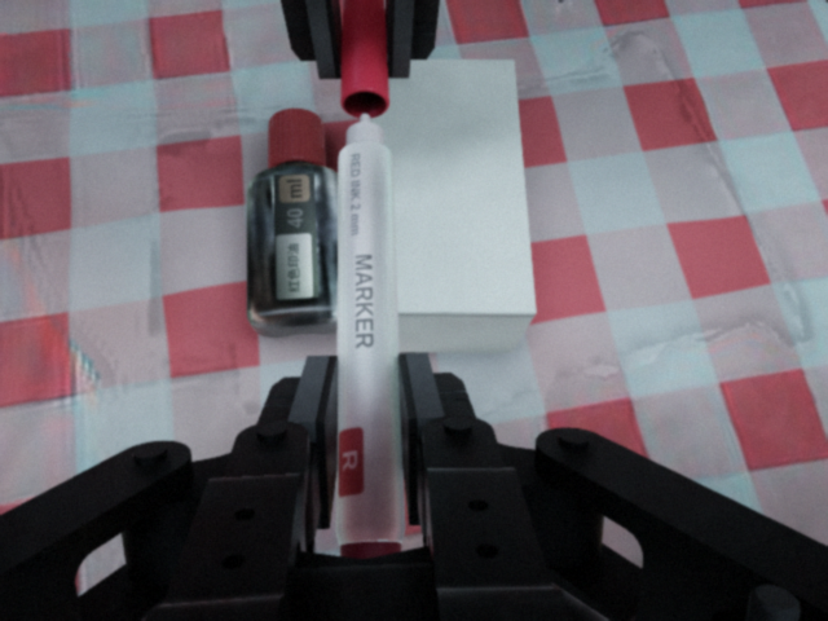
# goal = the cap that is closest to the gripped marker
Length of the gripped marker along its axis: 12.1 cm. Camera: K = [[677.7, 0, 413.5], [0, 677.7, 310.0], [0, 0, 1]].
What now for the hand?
Swing the gripped marker's tail end 5° away from the camera, pivoting on its leading end. Move the gripped marker 2.1 mm away from the camera. Then guide it straight in.

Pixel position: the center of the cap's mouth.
(365, 105)

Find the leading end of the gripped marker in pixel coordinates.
(365, 114)

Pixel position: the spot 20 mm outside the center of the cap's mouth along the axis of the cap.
(366, 166)

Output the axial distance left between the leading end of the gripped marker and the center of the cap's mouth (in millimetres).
4.6

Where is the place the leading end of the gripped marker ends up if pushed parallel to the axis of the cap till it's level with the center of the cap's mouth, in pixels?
(364, 100)
